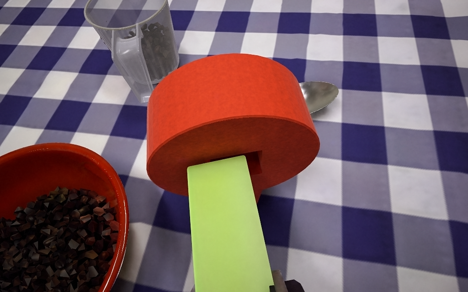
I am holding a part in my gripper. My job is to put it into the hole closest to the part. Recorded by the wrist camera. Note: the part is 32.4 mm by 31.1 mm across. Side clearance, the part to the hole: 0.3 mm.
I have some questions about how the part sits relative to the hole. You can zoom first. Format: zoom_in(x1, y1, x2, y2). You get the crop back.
zoom_in(130, 62, 360, 292)
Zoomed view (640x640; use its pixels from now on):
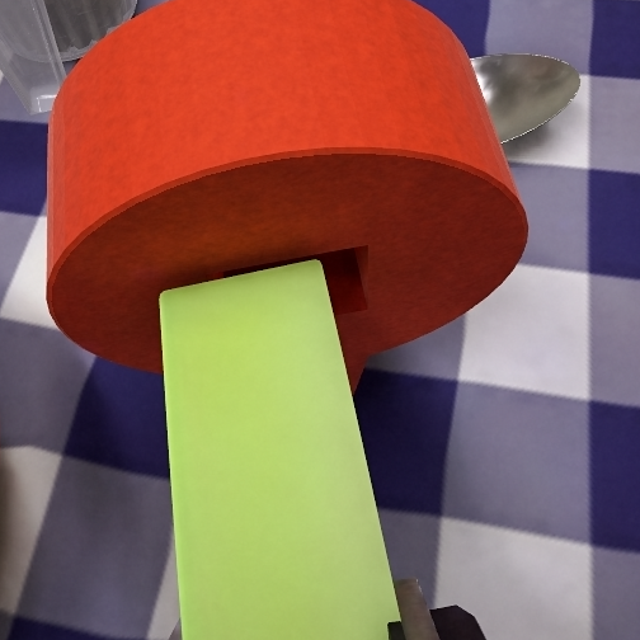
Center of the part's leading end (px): (251, 307)
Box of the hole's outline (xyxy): [203, 245, 368, 334]
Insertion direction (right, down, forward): [-0.15, -0.85, 0.50]
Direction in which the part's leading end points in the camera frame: [-0.16, -0.80, 0.58]
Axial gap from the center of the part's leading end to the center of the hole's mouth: 3.1 mm
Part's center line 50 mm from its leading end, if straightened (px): (286, 561)
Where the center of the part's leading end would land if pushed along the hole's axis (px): (249, 294)
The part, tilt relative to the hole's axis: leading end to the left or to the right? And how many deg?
Left, 1 degree
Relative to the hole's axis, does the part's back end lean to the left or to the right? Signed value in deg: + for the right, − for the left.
1
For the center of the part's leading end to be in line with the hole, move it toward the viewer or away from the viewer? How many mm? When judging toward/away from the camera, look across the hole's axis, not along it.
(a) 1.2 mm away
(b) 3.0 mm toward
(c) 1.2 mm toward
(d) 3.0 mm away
d
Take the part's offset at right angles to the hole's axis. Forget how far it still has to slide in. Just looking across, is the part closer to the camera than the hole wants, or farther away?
closer
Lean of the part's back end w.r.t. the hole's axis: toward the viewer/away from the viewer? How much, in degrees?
Toward, 5 degrees
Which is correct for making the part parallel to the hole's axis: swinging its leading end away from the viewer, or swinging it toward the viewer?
Toward
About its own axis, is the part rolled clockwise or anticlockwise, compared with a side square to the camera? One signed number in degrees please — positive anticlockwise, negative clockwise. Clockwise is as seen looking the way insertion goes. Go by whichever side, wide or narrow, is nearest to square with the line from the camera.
5
